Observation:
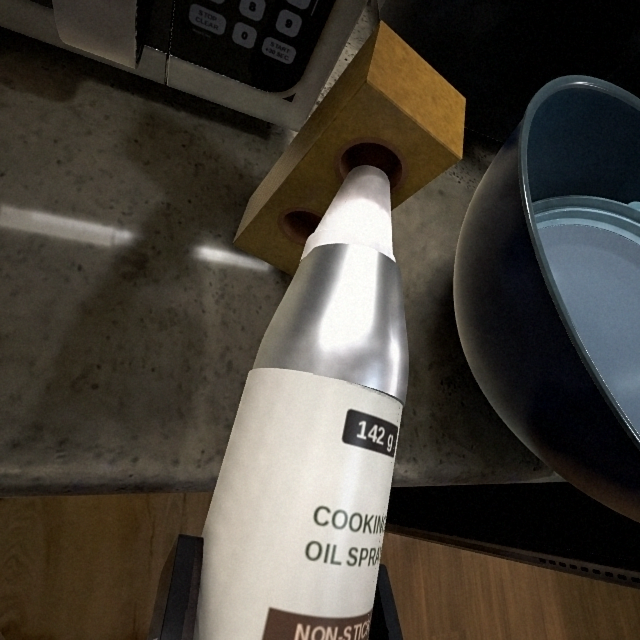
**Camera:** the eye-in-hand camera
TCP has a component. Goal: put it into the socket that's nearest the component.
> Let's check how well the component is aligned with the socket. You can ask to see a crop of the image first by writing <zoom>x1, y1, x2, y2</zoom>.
<zoom>240, 70, 550, 380</zoom>
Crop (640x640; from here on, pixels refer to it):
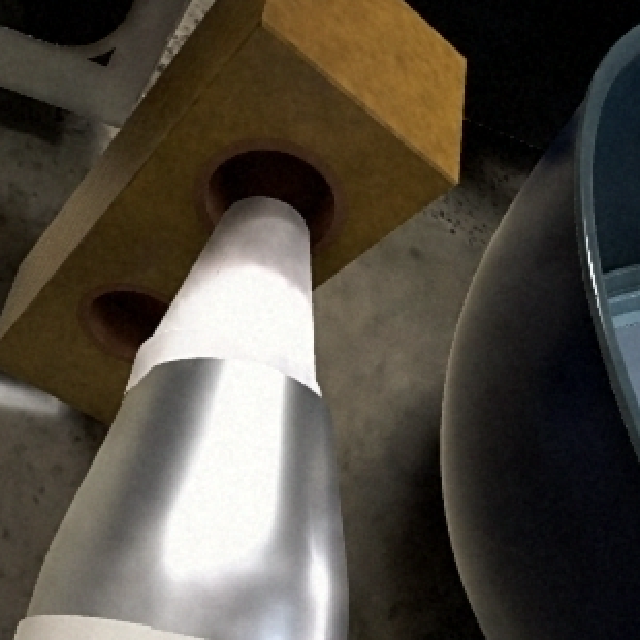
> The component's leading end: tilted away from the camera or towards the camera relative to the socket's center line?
towards
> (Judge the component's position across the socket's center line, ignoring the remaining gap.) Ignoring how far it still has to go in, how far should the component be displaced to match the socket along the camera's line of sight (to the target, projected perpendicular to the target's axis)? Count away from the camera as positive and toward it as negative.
+1.9 mm
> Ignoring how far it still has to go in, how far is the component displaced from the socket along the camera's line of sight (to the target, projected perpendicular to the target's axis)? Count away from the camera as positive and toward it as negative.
-1.9 mm
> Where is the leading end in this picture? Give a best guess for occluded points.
(266, 220)
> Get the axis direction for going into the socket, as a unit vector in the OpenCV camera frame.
[0.20, -0.87, 0.45]
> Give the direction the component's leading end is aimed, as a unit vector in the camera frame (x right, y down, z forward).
[0.22, -0.92, 0.34]
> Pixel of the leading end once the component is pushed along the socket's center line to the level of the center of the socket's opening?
(271, 199)
